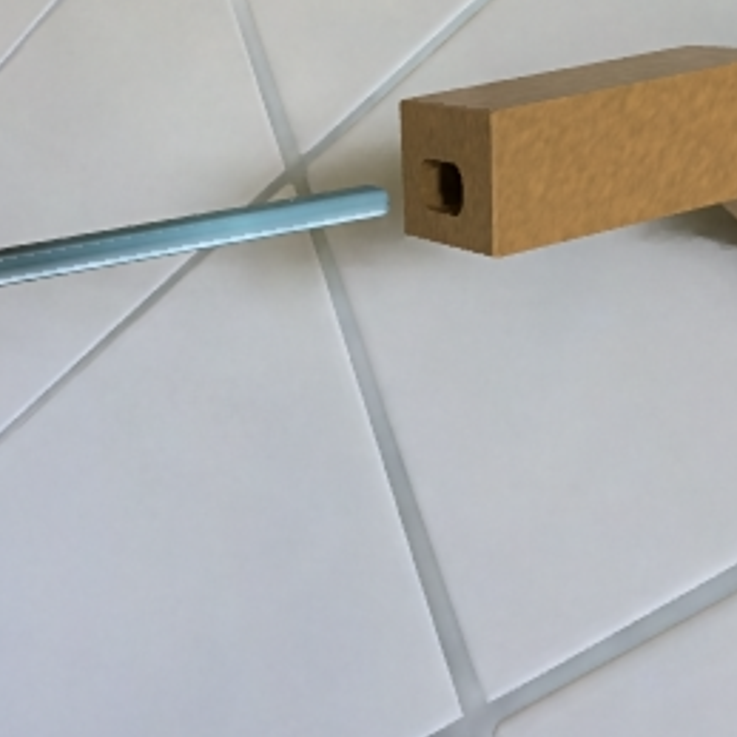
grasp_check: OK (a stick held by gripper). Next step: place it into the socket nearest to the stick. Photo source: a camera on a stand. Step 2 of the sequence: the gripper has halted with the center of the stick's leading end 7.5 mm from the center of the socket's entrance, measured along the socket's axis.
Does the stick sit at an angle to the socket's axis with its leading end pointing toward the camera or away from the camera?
Toward
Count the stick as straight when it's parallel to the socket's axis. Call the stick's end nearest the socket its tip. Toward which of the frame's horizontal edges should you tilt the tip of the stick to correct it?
Toward the top edge
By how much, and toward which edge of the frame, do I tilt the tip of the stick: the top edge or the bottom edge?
2° toward the top edge
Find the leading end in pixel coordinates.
[376, 200]
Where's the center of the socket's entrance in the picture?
[441, 187]
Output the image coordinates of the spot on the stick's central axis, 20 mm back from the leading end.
[182, 234]
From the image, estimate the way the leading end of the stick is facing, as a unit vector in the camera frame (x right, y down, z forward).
[0.92, -0.22, 0.33]
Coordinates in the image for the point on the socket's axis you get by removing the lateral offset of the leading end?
[376, 201]
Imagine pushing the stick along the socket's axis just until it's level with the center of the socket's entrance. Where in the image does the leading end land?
[441, 185]
